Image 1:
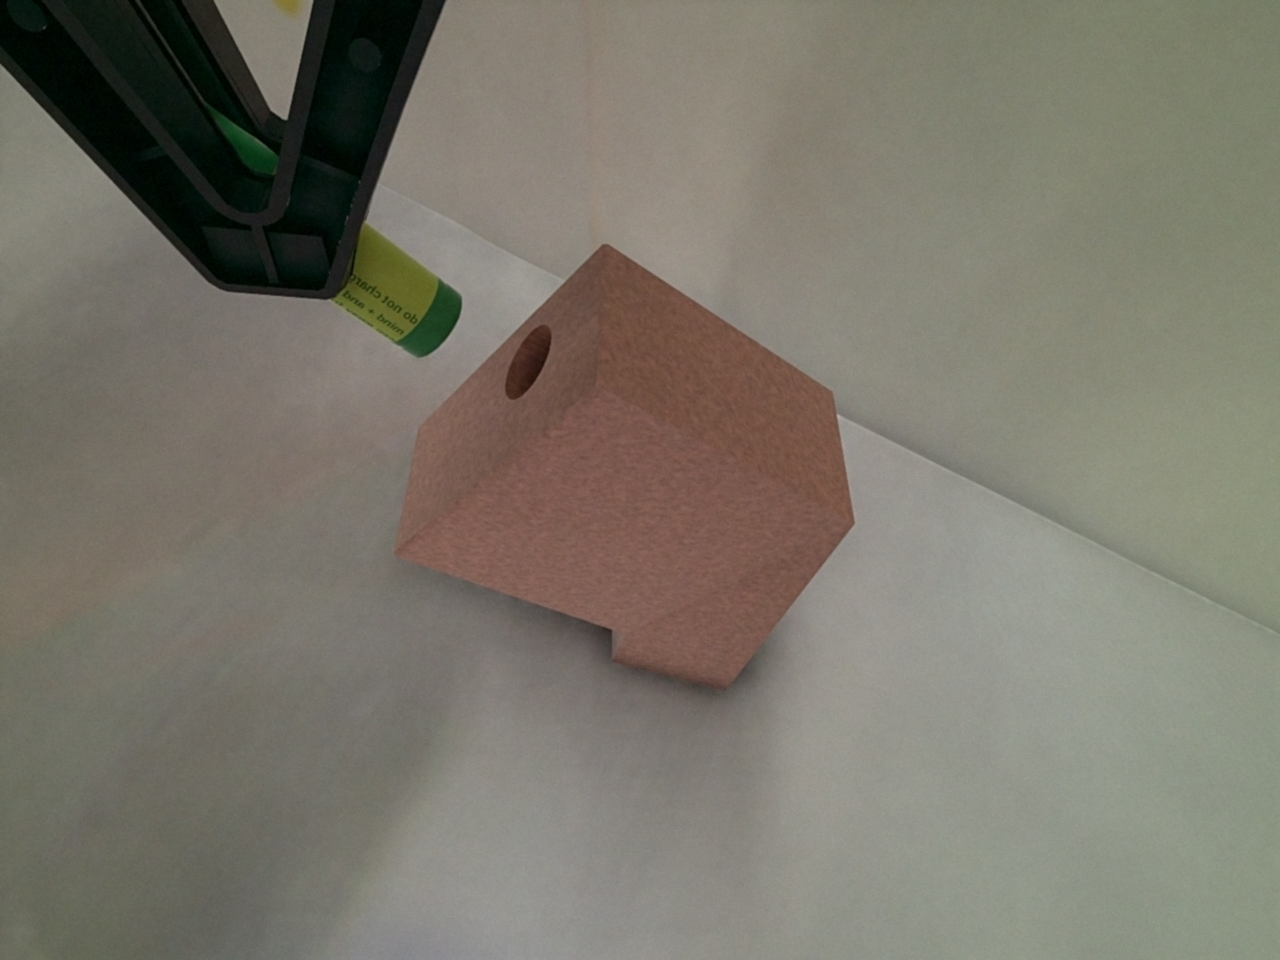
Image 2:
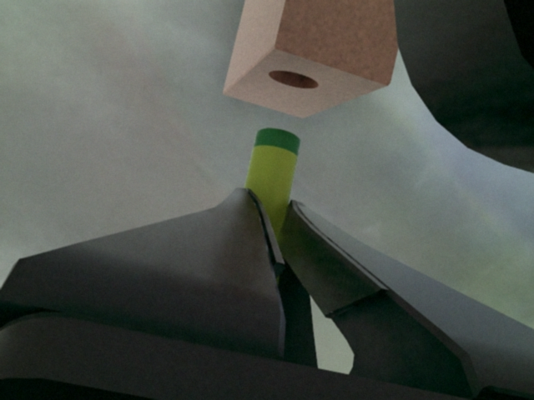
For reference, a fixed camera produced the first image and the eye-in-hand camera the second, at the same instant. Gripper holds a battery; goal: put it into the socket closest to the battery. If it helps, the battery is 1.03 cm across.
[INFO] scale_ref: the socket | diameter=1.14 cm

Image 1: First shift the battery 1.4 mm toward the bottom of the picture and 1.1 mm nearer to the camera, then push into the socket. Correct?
No. That move goes the wrong way. Swing the battery's tail end 8° toward the bottom of the picture and 6° further from the camera, pivoting on its leading end. Shift the battery 1.4 mm toward the top of the picture and 1.1 mm nearer to the camera. Then slide it straight in.
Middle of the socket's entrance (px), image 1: (527, 362)
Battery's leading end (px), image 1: (445, 331)
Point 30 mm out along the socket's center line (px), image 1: (314, 250)
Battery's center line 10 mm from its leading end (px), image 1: (381, 285)
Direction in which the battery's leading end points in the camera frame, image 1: [0.64, 0.45, 0.62]
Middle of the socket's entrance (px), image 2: (293, 79)
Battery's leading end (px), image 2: (279, 131)
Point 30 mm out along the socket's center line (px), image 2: (262, 210)
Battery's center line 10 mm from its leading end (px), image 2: (270, 173)
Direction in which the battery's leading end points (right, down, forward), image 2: [0.20, -0.95, 0.22]
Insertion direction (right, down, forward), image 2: [0.23, -0.97, 0.05]
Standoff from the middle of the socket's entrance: 11.7 mm
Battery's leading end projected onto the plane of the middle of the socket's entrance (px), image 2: (291, 81)
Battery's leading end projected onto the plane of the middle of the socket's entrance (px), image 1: (520, 369)
